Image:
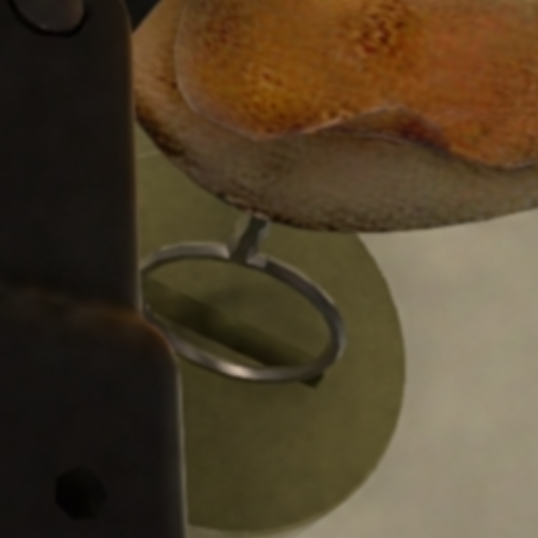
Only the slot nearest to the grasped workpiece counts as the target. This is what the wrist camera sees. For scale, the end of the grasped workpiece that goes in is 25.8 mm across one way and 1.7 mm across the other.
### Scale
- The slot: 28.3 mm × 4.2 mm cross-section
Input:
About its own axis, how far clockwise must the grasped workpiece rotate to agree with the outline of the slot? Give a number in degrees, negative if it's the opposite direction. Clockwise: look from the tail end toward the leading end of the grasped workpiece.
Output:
0.5
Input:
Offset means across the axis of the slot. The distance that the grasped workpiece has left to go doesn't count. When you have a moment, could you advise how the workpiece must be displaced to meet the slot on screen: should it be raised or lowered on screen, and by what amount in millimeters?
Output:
Raised, 5.2 mm
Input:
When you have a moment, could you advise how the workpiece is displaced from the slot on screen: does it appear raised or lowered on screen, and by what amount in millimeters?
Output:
Lowered, 5.2 mm
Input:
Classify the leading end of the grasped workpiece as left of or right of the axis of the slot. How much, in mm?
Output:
left, 4.4 mm
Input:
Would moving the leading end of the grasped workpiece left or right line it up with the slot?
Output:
right
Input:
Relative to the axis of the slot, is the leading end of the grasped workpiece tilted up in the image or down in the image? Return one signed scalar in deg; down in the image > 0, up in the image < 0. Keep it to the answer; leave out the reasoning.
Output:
2.7
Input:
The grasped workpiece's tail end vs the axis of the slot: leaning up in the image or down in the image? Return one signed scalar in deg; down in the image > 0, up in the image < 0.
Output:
-2.7
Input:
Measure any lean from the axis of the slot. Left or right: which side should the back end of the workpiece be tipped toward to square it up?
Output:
Left
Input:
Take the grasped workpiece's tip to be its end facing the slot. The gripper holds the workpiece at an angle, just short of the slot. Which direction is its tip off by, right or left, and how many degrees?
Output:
Left, 3.0 degrees
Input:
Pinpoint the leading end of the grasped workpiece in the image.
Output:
(192, 359)
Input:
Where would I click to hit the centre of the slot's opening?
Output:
(223, 329)
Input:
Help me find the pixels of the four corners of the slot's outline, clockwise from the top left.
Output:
(126, 266), (328, 362), (319, 391), (114, 294)
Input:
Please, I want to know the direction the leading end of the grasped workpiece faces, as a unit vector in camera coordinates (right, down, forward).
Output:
[-0.42, 0.54, 0.73]
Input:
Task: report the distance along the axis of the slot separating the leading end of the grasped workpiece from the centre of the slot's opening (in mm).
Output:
1.6 mm
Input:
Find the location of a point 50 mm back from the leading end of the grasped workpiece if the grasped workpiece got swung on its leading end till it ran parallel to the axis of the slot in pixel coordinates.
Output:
(363, 175)
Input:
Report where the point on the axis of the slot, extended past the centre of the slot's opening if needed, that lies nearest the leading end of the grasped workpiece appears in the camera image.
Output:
(227, 324)
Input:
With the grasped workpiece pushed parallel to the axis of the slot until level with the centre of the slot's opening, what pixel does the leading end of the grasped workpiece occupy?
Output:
(188, 364)
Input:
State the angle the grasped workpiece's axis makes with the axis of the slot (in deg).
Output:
4.0 degrees
